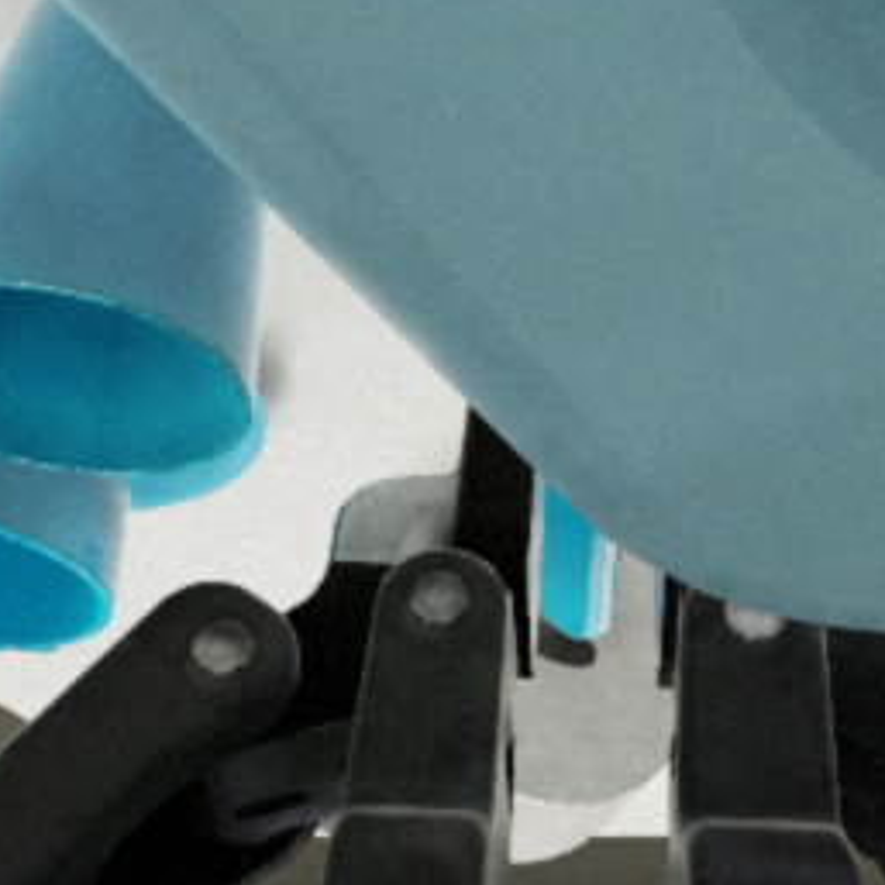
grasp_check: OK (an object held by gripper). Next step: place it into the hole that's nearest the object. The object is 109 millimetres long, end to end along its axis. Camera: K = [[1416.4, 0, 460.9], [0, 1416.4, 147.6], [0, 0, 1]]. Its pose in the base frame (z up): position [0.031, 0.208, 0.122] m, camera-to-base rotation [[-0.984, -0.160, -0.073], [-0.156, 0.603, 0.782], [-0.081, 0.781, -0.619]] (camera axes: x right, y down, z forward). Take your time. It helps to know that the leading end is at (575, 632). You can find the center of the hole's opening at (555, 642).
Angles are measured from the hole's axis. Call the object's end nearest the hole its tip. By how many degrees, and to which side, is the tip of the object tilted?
11° to the right
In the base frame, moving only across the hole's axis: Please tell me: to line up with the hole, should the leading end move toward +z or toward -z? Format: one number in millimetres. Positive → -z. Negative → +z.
3.2
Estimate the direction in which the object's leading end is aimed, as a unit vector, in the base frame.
[-0.20, 0.98, 0.00]
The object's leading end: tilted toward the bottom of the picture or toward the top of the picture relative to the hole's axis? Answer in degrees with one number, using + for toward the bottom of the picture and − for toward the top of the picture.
1
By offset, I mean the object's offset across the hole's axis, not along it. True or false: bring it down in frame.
False
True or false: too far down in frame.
True
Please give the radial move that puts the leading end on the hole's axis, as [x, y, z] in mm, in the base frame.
[0.3, 0.0, -3.2]
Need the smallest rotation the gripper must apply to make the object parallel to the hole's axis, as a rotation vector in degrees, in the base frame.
[0, 0, -11]
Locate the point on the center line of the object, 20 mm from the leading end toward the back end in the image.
(578, 584)
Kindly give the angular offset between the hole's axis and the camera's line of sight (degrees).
22
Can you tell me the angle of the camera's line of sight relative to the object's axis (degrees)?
20
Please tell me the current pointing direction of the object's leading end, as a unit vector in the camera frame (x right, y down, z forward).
[0.04, 0.63, 0.78]
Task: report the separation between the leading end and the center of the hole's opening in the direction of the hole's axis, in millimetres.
14.8
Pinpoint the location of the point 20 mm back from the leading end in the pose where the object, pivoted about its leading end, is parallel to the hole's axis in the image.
(604, 587)
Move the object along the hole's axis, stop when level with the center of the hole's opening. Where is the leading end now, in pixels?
(556, 661)
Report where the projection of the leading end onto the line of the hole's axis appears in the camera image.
(574, 612)
